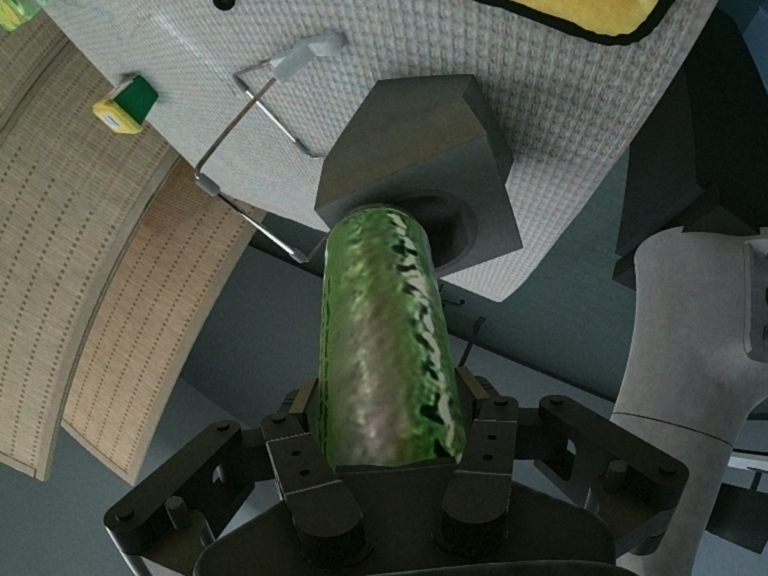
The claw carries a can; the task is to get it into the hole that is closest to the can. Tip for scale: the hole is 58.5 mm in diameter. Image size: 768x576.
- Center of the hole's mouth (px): (422,236)
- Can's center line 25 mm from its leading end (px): (378,271)
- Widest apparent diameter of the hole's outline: 99 px
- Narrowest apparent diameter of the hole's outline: 74 px
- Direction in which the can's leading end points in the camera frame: [-0.06, -0.77, 0.64]
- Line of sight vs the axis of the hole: 42°
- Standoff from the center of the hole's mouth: 4 mm
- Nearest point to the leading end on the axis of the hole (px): (422,240)
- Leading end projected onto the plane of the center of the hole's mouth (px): (376,235)

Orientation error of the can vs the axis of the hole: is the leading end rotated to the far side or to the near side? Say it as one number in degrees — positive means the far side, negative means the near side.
-1

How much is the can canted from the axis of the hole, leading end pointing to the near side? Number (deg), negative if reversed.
1

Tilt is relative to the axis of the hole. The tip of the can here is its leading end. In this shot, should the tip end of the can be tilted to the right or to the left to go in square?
It should be tilted to the right.

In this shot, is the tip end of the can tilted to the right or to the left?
It's tilted to the left.

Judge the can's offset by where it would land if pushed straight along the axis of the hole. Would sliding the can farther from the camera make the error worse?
No

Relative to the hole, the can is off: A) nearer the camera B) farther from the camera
A
